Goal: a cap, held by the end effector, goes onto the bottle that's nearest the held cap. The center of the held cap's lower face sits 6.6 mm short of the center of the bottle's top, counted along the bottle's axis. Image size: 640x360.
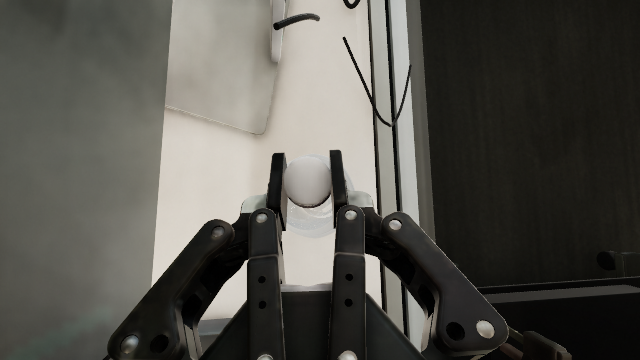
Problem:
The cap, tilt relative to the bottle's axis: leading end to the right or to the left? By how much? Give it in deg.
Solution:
Right, 7 degrees
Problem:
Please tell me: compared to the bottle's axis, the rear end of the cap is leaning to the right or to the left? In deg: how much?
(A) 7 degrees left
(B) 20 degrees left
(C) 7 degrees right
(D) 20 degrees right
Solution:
A
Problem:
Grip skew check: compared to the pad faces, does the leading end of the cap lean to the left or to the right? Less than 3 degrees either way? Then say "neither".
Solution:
neither
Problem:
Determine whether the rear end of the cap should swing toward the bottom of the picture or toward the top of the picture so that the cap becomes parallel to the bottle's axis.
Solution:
Down
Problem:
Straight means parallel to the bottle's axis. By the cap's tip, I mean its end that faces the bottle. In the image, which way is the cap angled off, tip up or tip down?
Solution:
Tip down
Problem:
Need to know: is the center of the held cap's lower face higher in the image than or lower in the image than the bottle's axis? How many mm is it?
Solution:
Higher, 5.7 mm
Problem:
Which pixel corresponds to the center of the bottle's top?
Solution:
(321, 194)
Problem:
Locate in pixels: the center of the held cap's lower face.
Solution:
(308, 184)
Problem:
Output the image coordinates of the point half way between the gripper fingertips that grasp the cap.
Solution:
(307, 162)
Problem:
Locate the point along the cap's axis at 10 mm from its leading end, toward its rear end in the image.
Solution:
(307, 181)
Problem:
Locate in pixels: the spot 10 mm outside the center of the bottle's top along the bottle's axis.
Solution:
(323, 194)
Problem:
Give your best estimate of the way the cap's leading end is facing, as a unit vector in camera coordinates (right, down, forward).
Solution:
[0.00, 0.13, 0.99]
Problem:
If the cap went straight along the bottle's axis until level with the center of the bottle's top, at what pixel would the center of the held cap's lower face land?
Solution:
(307, 184)
